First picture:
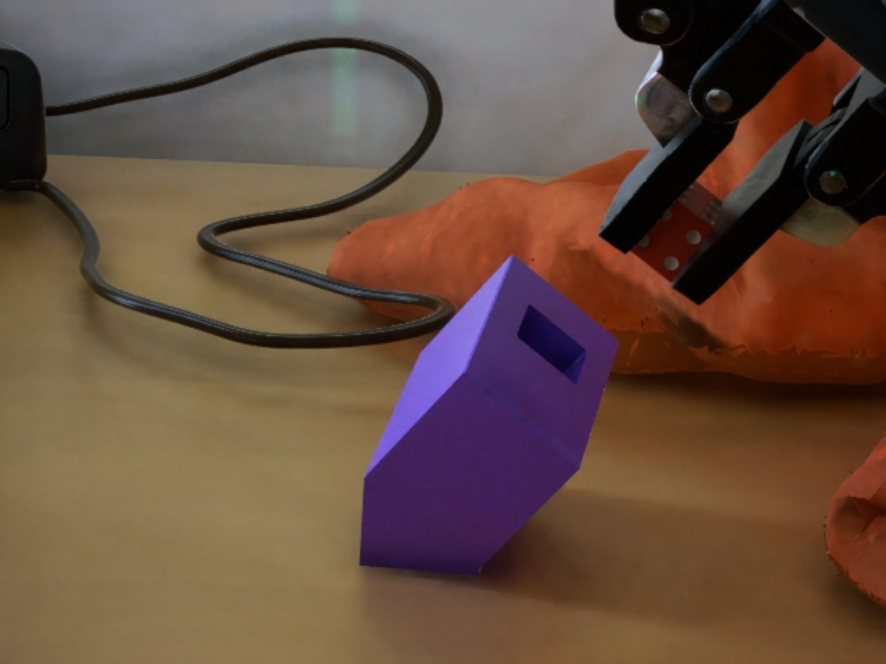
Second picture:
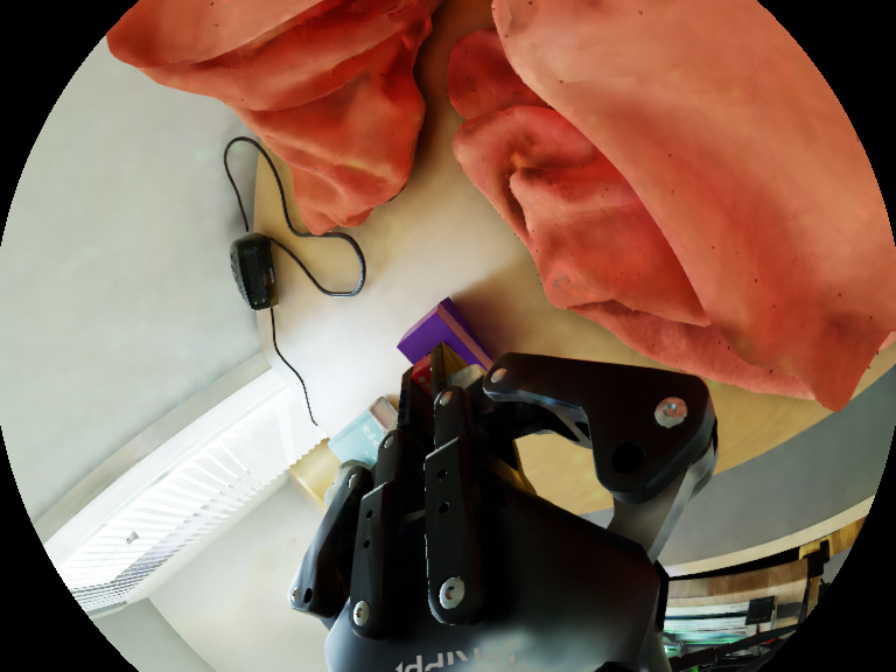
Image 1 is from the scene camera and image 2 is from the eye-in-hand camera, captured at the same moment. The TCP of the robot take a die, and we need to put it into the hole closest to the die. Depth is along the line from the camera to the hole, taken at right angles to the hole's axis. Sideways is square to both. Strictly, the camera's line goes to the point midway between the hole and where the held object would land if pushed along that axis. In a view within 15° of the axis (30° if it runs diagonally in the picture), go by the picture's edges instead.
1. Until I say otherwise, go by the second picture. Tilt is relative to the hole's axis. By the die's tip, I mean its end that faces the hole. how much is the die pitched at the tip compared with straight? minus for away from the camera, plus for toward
+4°
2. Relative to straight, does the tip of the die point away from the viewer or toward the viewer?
toward
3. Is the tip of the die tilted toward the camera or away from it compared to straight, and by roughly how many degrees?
Toward the camera, 4°
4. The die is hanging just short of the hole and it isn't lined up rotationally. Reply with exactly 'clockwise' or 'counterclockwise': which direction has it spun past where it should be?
clockwise
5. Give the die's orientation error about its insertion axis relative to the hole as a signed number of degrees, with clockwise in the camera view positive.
5°
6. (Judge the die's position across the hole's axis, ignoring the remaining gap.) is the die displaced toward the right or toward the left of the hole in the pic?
toward the left
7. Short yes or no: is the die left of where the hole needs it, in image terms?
Yes
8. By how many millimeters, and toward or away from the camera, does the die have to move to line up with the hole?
5.4 mm away from the camera.
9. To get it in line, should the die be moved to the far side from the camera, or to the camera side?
To the far side from the camera, 5.4 mm.
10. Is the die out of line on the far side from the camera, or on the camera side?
On the camera side, 5.4 mm.
